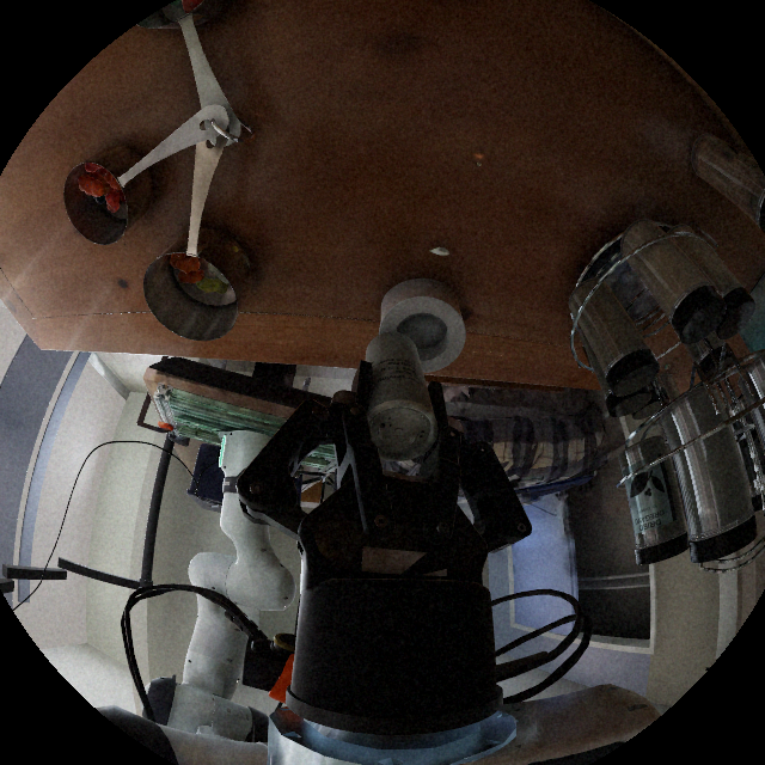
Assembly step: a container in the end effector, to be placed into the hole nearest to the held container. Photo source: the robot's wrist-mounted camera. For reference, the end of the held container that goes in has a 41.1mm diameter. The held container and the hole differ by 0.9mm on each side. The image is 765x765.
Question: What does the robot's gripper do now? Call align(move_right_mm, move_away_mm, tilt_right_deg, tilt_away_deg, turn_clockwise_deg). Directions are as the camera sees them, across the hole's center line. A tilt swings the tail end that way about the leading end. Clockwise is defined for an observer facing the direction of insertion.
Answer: align(23.7, -14.1, -6, 7, 0)

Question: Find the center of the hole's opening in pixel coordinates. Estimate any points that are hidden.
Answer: (422, 337)

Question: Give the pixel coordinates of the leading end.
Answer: (391, 354)

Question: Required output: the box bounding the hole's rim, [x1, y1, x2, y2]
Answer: [394, 312, 449, 360]

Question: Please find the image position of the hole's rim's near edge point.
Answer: (424, 312)

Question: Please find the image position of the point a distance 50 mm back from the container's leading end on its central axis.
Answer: (395, 388)

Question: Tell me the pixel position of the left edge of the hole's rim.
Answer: (394, 336)

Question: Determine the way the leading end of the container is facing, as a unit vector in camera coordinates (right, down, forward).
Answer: [-0.02, -0.52, 0.85]

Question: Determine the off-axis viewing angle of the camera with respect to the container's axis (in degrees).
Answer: 26°

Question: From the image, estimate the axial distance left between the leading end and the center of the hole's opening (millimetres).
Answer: 4.6 mm

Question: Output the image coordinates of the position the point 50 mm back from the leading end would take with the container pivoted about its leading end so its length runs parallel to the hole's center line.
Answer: (386, 395)

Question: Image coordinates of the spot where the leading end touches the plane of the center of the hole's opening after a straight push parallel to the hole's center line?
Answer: (391, 351)
